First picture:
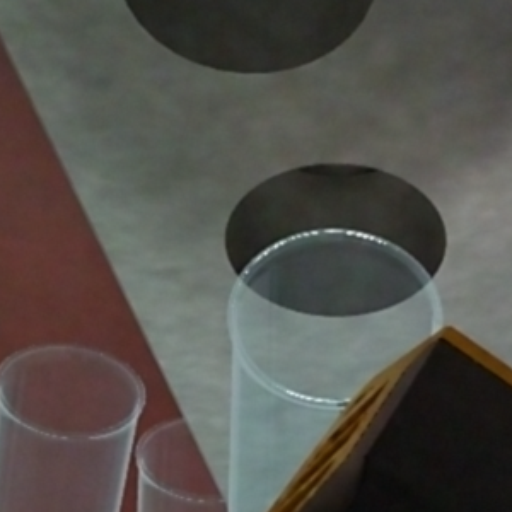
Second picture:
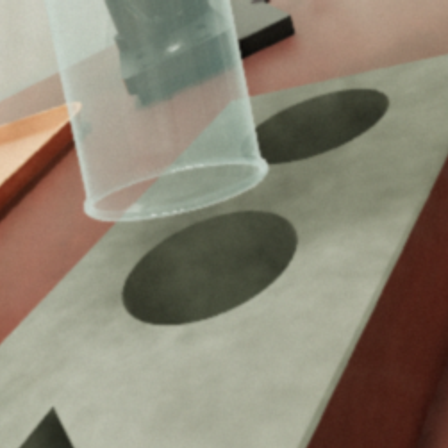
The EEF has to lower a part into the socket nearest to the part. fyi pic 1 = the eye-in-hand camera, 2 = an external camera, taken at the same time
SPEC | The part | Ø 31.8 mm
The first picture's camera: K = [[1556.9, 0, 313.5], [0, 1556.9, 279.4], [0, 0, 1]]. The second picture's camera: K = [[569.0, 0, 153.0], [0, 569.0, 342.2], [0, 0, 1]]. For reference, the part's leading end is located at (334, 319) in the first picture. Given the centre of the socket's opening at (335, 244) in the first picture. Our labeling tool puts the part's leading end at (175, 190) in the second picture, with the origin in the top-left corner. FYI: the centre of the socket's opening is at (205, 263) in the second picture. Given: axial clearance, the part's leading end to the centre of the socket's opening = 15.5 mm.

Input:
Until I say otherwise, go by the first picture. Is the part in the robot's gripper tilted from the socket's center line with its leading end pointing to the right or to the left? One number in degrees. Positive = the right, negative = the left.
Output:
1
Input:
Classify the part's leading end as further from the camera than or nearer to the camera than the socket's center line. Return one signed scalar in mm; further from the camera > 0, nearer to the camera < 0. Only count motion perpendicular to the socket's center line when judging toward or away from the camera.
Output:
-0.2
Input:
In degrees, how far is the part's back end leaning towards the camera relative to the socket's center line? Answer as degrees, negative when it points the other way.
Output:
15
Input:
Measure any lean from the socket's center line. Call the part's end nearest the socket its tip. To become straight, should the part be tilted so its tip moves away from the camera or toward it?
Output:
It should be tilted so its tip moves toward the camera.
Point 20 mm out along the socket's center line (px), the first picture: (334, 342)
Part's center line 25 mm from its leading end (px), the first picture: (331, 423)
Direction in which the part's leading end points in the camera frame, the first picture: [0.03, -0.55, 0.84]
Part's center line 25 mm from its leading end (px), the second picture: (141, 27)
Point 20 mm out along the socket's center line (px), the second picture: (164, 167)
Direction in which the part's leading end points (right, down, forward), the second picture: [0.22, 0.86, 0.45]
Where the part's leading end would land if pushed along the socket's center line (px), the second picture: (206, 262)
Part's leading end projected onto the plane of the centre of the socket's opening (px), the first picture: (335, 243)
